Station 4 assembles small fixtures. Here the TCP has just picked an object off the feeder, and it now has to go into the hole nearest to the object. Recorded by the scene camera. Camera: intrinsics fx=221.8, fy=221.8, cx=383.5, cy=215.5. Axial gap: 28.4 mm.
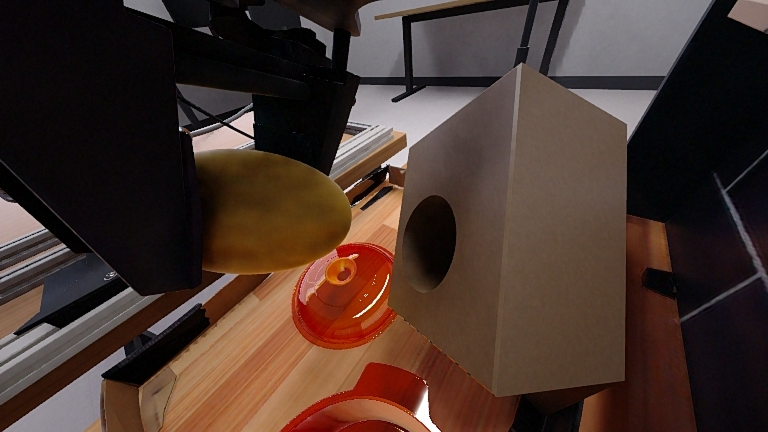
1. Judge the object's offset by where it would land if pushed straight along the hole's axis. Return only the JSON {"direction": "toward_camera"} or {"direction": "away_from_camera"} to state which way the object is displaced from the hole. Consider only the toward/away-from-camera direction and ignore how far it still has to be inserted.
{"direction": "toward_camera"}

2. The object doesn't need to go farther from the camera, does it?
Yes, it does.

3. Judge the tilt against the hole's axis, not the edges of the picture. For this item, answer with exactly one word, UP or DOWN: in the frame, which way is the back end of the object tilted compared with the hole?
DOWN

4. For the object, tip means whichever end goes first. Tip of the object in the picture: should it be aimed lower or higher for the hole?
lower

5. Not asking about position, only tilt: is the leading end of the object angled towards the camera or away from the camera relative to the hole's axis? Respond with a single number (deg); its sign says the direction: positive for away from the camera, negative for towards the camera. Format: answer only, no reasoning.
-7

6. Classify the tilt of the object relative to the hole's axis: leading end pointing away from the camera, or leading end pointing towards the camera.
Towards
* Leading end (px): (351, 218)
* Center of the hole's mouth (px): (424, 241)
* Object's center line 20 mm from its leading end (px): (281, 214)
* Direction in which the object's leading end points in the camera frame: [0.97, 0.06, 0.23]
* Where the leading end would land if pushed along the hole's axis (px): (430, 233)
